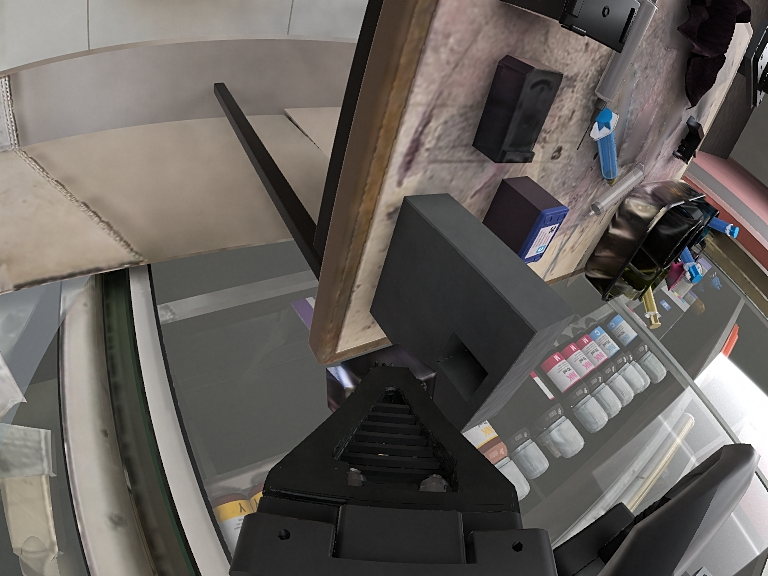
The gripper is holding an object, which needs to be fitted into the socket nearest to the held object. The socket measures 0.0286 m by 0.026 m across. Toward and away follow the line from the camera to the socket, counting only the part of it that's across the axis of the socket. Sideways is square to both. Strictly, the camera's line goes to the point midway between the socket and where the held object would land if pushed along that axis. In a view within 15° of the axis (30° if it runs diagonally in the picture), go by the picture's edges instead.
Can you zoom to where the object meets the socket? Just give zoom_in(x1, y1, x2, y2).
zoom_in(360, 280, 540, 460)
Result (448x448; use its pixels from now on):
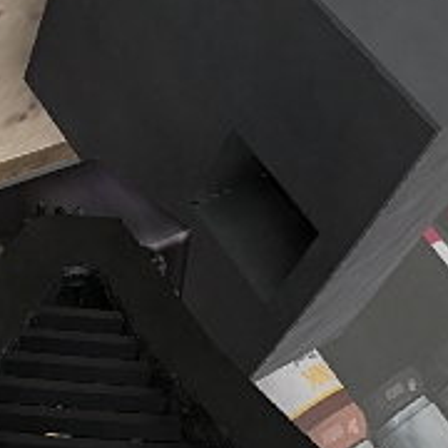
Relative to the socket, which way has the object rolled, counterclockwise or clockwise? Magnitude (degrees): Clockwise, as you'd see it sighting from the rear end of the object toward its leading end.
20.9° counterclockwise
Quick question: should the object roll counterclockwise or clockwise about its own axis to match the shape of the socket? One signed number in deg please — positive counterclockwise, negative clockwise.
-20.9
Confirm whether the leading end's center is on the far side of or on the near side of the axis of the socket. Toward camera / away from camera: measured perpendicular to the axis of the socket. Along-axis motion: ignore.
near side
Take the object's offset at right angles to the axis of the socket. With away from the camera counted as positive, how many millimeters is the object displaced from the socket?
-3.3 mm
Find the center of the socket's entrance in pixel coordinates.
(250, 218)
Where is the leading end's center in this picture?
(135, 246)
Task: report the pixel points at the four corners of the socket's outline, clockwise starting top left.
(232, 126), (319, 233), (266, 305), (190, 204)
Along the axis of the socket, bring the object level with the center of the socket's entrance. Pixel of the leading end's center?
(253, 198)
